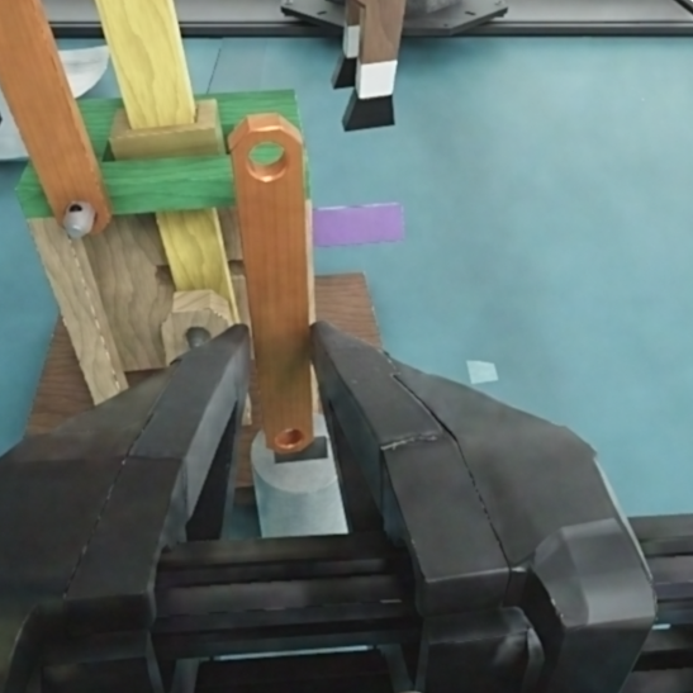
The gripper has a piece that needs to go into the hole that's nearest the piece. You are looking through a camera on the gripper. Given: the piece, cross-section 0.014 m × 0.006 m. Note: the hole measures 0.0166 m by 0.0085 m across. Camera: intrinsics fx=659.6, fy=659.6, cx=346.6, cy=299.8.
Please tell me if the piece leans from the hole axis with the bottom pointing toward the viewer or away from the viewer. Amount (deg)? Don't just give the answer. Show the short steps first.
Bottom at (289, 444)
50 mm back along its center line: (279, 323)
If it were straight, that would be at (279, 320)
The difference has a component of 2.9 px toward the viewer
At about 2.75 px/mm, that's 2.9 / 2.75 = 1.1 mm
Its rear end leans asin(1.1 / 50) = 1° that way, so its bottom points away from the viewer
Answer: 1 degree away
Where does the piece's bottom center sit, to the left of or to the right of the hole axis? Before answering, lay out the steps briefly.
Bottom at (289, 444), hole at (300, 449)
Gap along the axis ≈ 3.2 mm
Pushed straight in, it lands at (290, 451)
Its miss has a component of 10.2 px to the left
Scale that way ≈ 3.34 px/mm
Offset = 10.2 / 3.34 = 3.1 mm
Answer: Left
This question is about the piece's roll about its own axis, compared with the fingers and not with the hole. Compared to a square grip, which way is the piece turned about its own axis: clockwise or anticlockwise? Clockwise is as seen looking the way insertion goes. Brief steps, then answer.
Across its bottom, its midline runs from (274, 447) to (304, 442)
Square in the fingers, that would run from (274, 445) to (304, 443)
So it's rolled about 7° anticlockwise
Answer: Anticlockwise
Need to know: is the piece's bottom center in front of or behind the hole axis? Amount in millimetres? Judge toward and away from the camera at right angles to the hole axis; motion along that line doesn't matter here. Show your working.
Bottom at (289, 444), hole at (300, 449)
Gap along the axis ≈ 3.2 mm
Pushed straight in, it lands at (290, 451)
Its miss has a component of 0.7 px toward the viewer
Scale that way ≈ 2.74 px/mm
Offset = 0.7 / 2.74 = 0.3 mm
Answer: 0.3 mm in front
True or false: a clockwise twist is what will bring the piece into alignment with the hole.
True
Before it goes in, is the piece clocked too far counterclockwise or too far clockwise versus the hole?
counterclockwise
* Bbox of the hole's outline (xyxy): [271, 435, 329, 464]
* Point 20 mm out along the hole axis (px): (297, 406)
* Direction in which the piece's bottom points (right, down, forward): [-0.01, 0.74, 0.67]
